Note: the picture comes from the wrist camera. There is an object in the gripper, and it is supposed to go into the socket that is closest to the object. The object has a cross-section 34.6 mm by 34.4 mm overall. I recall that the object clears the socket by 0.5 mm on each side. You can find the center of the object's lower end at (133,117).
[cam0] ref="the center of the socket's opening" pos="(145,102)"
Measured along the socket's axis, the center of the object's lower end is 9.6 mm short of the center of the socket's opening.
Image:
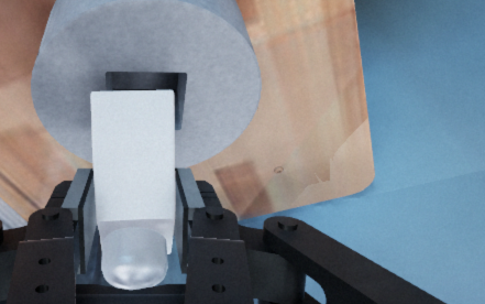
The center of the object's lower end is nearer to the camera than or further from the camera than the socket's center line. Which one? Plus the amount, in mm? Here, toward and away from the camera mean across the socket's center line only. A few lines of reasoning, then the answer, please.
Leading end at (133,117), socket at (145,102)
Gap along the axis ≈ 9.6 mm
Pushed straight in, it lands at (133,103)
Its miss has a component of 0.4 px further from the camera
Scale that way ≈ 1.63 px/mm
Offset = 0.4 / 1.63 = 0.2 mm
So: 0.2 mm further

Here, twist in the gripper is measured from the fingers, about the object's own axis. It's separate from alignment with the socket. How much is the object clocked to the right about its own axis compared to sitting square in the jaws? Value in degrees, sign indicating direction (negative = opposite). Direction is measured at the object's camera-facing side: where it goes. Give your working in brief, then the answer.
Across its leading end, its midline runs from (94,118) to (172,116)
Square in the fingers, that would run from (94,117) to (172,117)
So it's rolled about 1° to the left
So: -1

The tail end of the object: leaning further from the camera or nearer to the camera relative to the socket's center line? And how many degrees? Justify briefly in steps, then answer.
If it were straight, the object would be seen about 44° from end-on
It's seen about 48° from end-on
Its tail end leans 48 - 44 = 4° further from the camera, so its leading end points nearer to the camera
So: 4° further

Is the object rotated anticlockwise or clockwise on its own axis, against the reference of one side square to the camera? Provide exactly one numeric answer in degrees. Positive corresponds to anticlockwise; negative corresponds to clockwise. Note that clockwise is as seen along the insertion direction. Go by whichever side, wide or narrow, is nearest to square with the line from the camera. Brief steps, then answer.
Across its leading end, its midline runs from (94,118) to (172,116)
Square to the camera, that would run from (94,117) to (172,117)
So it's rolled about 2° anticlockwise
So: 2
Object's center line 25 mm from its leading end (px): (133,164)
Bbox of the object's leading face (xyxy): [90, 88, 174, 142]
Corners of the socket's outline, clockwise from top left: (105,71), (187,72), (181,130), (108,129)
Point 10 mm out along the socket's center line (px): (145,117)
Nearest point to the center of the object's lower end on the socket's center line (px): (145,117)
